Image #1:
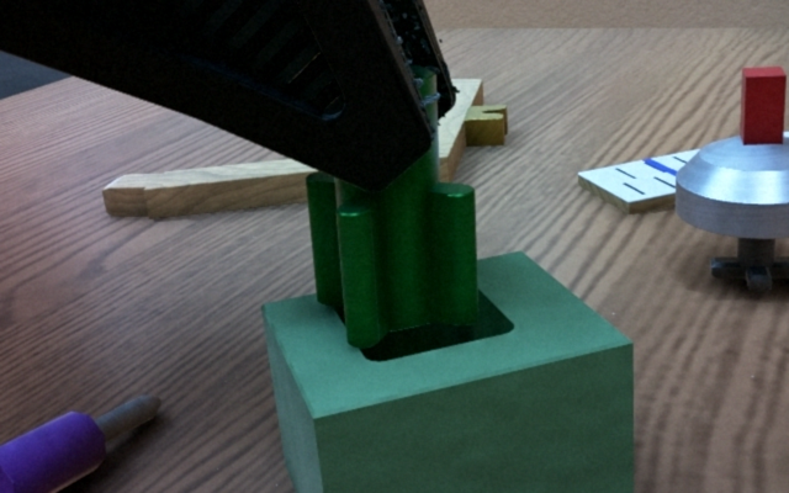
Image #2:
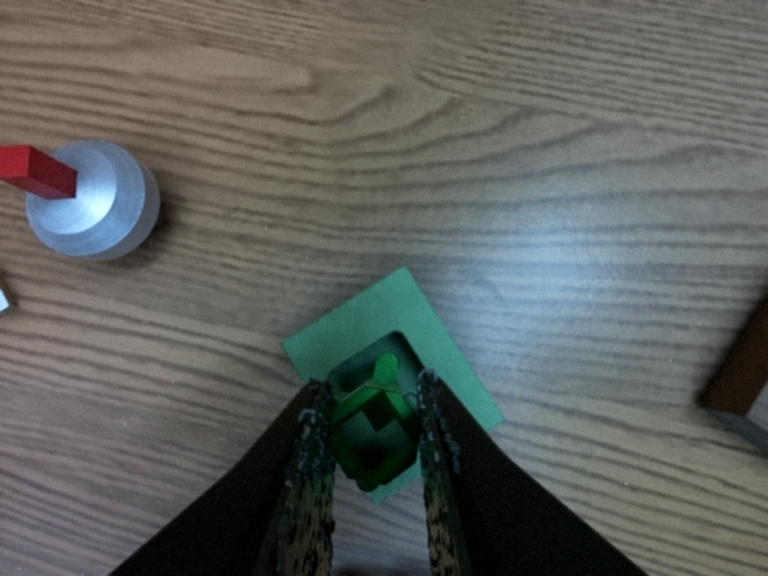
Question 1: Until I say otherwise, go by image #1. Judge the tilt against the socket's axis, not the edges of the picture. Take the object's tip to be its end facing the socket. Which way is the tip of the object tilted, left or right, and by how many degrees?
Left, 1.9 degrees
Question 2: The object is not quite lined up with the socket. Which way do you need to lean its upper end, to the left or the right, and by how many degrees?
To the left, 1.9°
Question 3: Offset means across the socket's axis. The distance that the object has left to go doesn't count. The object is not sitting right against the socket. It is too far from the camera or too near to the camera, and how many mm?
Too far from the camera, by 2.9 mm.
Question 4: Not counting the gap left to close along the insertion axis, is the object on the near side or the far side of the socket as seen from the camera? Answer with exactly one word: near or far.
far
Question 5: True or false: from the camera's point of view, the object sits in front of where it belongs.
False
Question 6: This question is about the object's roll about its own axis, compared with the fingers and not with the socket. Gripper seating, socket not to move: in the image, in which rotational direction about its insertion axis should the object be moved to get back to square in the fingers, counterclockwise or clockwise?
Clockwise
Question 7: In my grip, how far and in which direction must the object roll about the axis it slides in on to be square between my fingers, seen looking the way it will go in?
32.2° clockwise
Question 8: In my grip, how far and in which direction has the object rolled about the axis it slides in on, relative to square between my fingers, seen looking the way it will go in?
32.2° counterclockwise
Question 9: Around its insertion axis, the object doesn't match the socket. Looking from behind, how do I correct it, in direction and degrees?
Clockwise by 3.0°
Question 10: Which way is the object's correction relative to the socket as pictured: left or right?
Right
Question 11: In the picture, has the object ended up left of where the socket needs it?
Yes
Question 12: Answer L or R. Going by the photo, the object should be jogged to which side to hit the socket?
R
